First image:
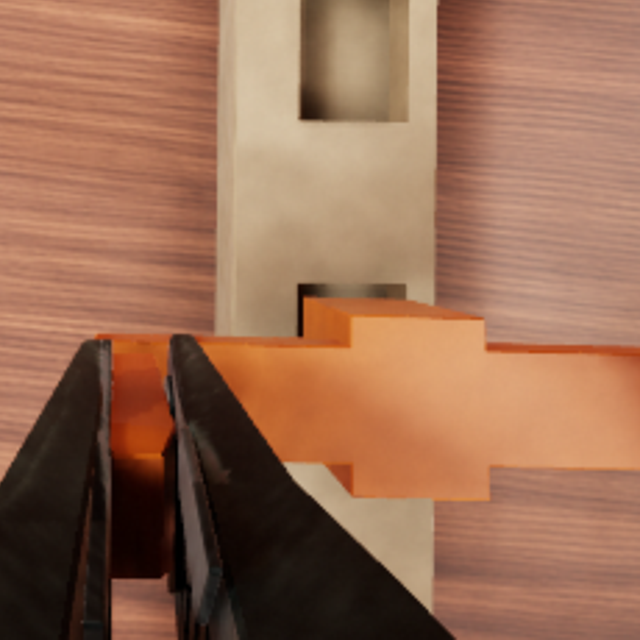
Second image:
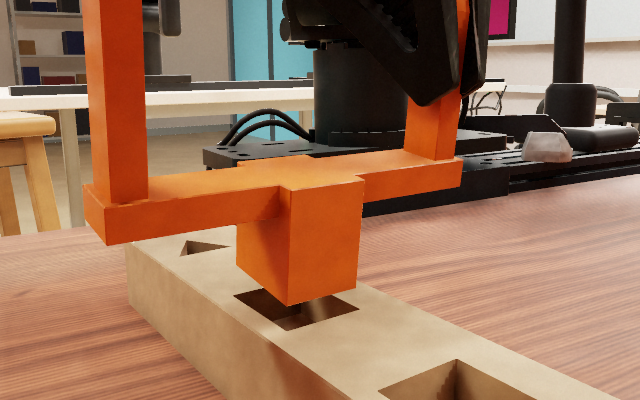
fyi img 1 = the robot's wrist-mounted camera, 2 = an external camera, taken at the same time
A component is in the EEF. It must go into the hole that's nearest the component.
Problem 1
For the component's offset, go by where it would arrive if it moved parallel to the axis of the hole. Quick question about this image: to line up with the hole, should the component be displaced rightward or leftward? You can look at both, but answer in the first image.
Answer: It should be displaced rightward.

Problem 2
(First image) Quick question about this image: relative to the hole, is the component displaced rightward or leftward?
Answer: It's displaced leftward.

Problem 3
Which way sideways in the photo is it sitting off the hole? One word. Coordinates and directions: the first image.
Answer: left

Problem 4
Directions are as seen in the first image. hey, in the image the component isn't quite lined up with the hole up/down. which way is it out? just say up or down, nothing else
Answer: down

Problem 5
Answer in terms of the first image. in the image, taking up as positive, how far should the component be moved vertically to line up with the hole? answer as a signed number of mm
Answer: +1 mm

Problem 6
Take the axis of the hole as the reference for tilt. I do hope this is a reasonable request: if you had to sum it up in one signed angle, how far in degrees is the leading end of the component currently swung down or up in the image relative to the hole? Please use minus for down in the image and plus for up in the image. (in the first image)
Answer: -6°
